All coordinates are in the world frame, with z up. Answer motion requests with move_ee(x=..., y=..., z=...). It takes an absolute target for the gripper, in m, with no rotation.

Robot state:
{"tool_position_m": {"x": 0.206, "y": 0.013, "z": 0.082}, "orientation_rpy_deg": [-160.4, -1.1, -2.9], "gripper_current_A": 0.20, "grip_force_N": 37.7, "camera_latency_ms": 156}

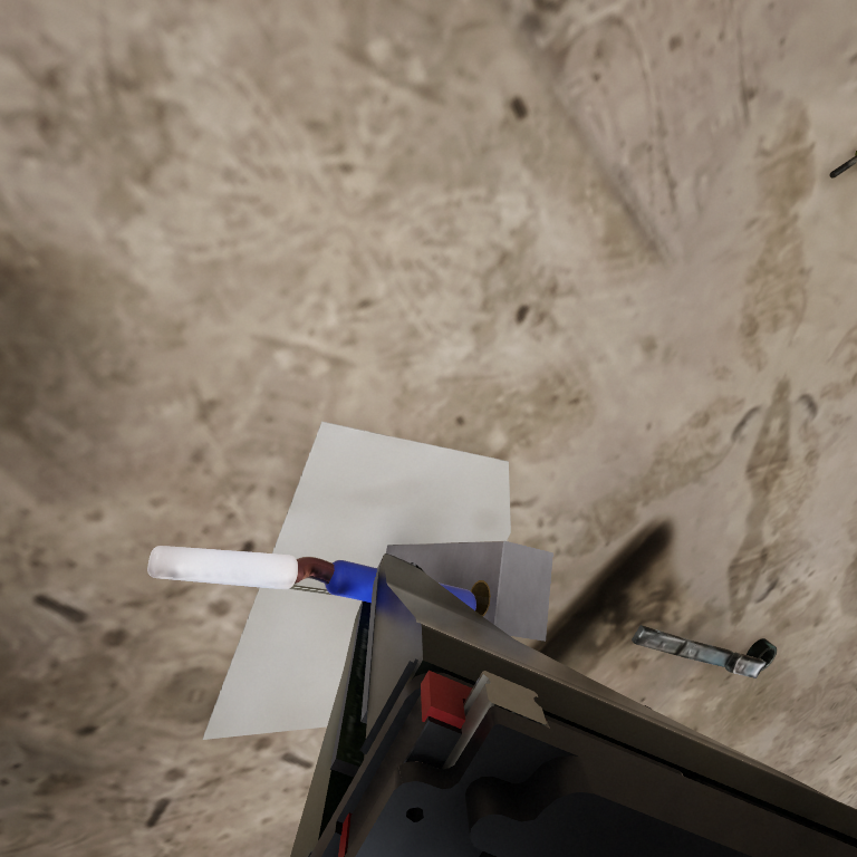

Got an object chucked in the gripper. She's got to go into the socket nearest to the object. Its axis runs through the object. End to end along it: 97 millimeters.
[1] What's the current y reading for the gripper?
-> 0.013 m
